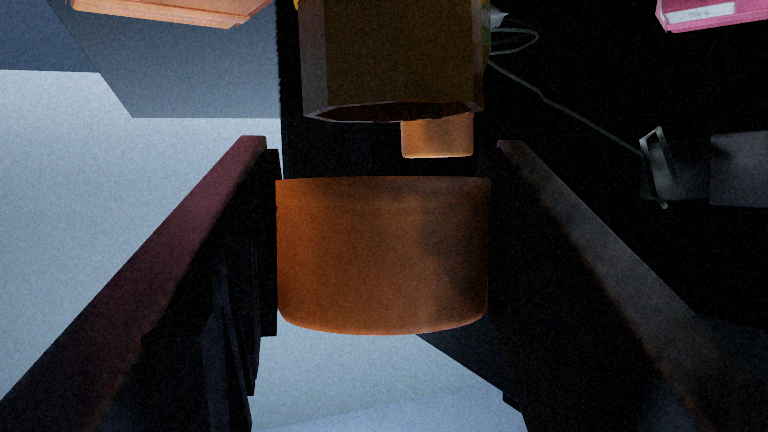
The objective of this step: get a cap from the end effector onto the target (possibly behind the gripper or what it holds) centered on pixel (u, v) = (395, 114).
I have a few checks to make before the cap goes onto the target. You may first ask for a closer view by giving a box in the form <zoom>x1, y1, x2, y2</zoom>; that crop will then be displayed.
<zoom>230, 20, 640, 430</zoom>
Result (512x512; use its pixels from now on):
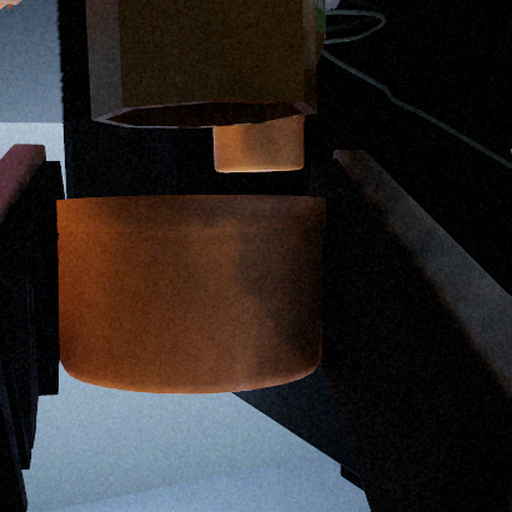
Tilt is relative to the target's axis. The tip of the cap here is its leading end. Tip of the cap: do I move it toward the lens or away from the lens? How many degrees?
Toward the lens, 3°
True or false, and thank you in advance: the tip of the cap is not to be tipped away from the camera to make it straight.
True
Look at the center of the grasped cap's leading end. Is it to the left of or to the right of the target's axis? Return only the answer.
Left
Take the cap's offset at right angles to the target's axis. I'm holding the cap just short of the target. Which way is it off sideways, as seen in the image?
Left.
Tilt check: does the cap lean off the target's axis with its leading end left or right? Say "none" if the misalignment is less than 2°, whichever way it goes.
none
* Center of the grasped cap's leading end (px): (189, 201)
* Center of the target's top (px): (206, 117)
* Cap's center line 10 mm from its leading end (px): (190, 287)
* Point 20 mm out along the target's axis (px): (212, 291)
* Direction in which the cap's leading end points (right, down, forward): [-0.01, -1.00, -0.03]
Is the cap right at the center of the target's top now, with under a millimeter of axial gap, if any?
No
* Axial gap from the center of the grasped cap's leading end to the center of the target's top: 0.0094 m
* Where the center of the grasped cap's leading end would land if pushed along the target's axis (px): (186, 118)
